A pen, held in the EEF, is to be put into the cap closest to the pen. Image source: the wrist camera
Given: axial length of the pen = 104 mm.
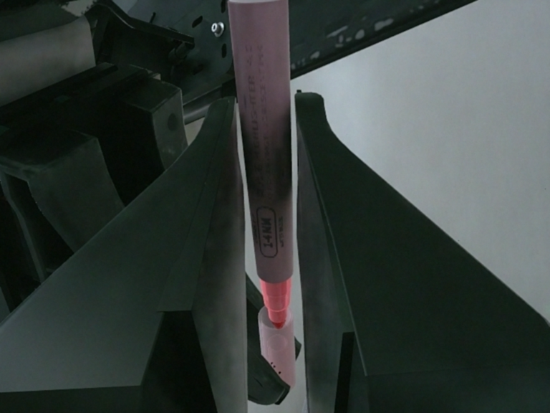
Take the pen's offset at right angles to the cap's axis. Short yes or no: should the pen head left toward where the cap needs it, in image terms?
Yes
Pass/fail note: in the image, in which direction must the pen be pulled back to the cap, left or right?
Left
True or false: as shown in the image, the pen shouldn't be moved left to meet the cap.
False
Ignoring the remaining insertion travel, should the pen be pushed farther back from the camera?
Yes.
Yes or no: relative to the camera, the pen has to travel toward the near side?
No
